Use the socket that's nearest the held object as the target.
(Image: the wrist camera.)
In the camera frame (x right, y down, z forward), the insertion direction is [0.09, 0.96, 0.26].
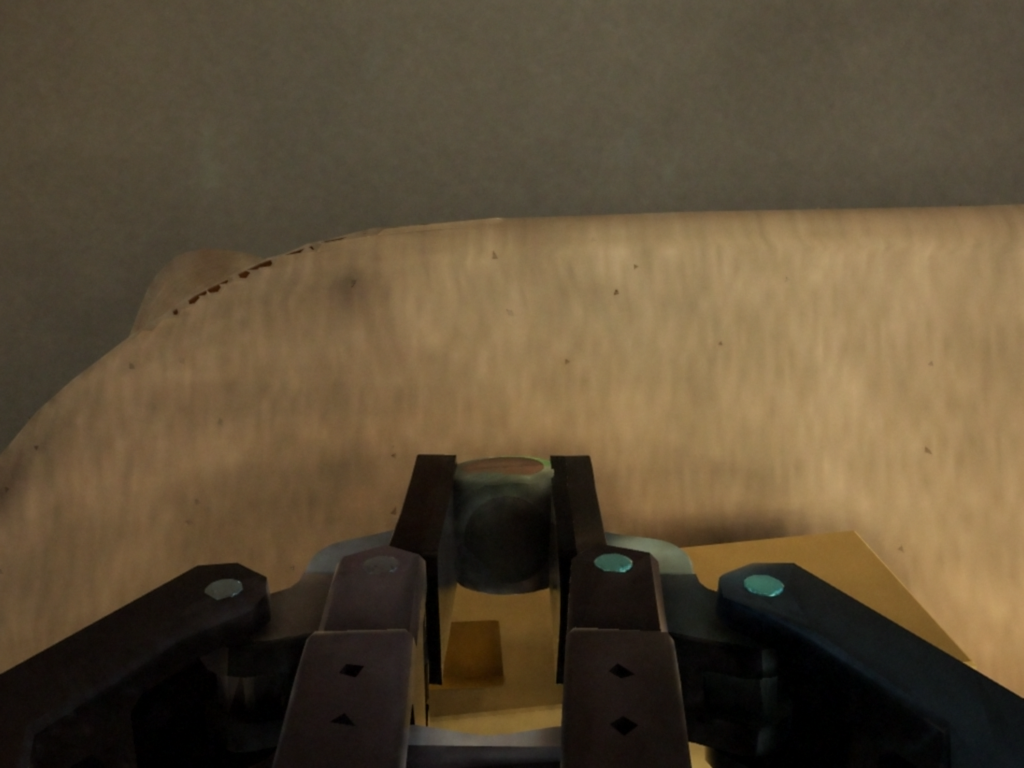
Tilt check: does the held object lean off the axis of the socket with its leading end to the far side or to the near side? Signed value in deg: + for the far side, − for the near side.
-4.8
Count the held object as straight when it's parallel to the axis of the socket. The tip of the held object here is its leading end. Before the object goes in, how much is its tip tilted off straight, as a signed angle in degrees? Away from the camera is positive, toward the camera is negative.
-4.8°
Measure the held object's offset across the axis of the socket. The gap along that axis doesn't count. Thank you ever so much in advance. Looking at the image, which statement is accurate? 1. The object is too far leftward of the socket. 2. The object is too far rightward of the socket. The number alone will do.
2
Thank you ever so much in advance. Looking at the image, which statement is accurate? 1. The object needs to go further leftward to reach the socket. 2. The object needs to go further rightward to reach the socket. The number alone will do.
1
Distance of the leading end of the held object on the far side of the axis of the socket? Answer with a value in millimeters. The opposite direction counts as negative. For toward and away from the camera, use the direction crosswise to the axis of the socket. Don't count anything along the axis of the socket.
-3.2
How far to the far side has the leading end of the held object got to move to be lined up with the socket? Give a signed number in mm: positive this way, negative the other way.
3.2
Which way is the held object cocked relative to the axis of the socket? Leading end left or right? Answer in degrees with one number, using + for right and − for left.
-0.4
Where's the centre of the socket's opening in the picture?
(437, 654)
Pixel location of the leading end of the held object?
(510, 577)
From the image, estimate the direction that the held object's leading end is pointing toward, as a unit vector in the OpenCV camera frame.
[0.09, 0.98, 0.18]
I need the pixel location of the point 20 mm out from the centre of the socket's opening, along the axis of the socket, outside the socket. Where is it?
(425, 547)
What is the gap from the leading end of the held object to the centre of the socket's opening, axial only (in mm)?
14.3 mm
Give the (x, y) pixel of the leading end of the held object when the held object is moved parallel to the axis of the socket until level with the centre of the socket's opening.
(517, 653)
